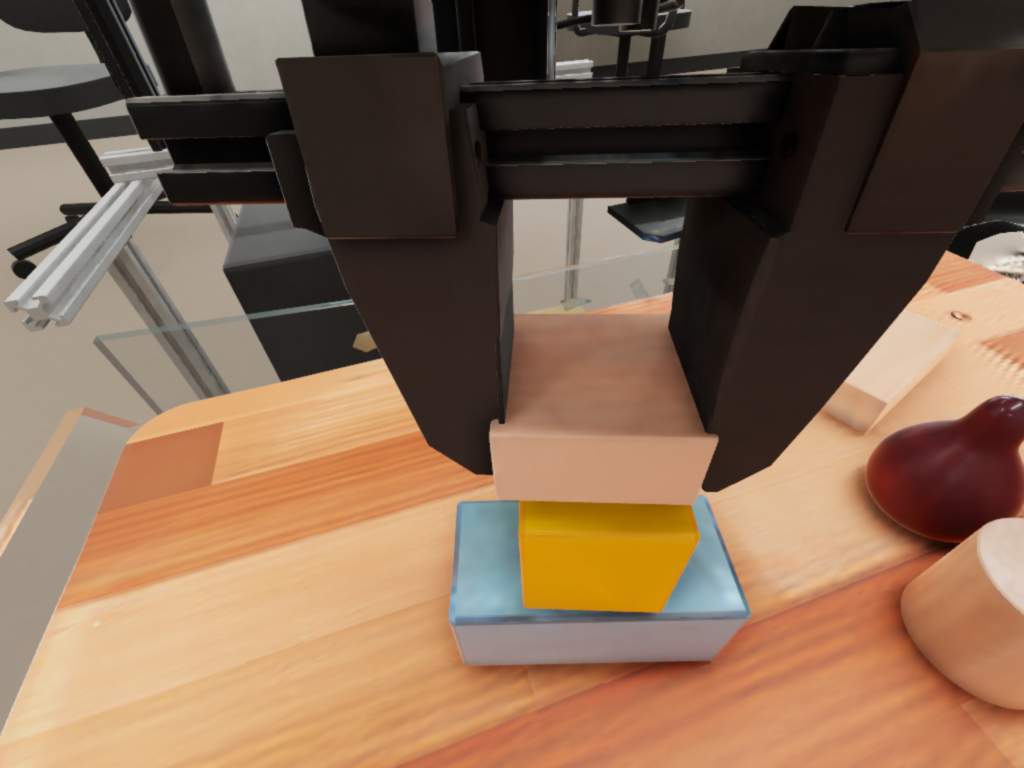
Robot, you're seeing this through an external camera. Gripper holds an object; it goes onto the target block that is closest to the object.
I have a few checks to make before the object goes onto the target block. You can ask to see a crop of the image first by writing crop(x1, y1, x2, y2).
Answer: crop(410, 270, 800, 660)
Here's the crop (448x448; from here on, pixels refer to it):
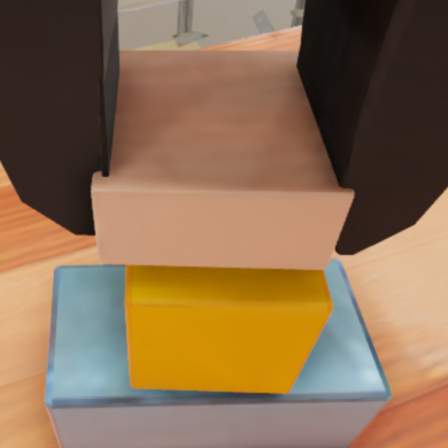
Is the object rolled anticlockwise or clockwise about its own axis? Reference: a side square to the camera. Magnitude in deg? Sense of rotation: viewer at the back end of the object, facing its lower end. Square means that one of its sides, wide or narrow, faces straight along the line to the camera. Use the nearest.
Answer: 8 degrees anticlockwise
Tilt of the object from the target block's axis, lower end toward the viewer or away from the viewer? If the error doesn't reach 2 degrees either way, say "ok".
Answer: toward
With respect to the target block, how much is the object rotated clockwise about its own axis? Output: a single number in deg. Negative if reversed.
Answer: 1
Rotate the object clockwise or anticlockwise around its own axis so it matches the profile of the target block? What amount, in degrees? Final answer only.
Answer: 1 degree anticlockwise
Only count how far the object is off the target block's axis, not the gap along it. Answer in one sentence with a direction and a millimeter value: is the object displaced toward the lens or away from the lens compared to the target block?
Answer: It is displaced 1.7 mm away from the lens.
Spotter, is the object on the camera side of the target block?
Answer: No
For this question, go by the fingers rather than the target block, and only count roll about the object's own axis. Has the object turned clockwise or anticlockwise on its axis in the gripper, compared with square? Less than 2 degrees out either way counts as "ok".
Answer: ok
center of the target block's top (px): [218, 218]
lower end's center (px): [203, 185]
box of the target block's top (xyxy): [122, 149, 337, 309]
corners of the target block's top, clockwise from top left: [128, 149], [293, 150], [337, 309], [122, 304]
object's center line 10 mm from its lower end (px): [209, 135]
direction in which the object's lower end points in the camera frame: [0.04, 0.76, 0.65]
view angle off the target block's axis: 38 degrees
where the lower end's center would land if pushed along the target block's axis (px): [201, 206]
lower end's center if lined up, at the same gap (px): [221, 196]
